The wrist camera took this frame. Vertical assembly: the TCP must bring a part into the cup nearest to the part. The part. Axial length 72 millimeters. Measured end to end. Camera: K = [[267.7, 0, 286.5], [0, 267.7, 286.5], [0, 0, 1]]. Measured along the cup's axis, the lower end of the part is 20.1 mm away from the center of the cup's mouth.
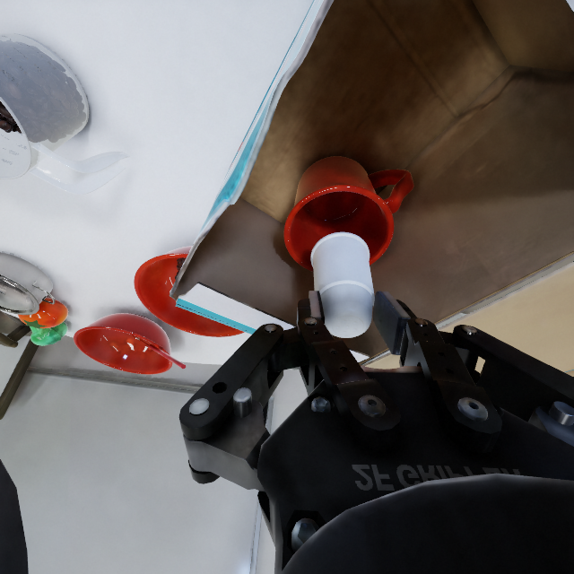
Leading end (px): (339,256)
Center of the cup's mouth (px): (337,237)
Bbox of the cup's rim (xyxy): [288, 191, 388, 273]
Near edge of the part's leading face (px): (337,231)
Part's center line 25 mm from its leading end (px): (341,276)
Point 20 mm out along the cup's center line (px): (338,253)
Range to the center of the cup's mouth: 23.2 cm
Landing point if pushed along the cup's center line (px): (338,240)
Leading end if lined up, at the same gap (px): (338,253)
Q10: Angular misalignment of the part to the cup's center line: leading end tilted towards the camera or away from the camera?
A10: Away
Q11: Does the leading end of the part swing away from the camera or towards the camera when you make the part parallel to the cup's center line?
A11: Towards
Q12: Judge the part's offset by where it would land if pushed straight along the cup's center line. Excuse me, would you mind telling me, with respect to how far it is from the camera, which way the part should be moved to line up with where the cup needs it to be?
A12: Nearer the camera
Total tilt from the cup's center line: 5°
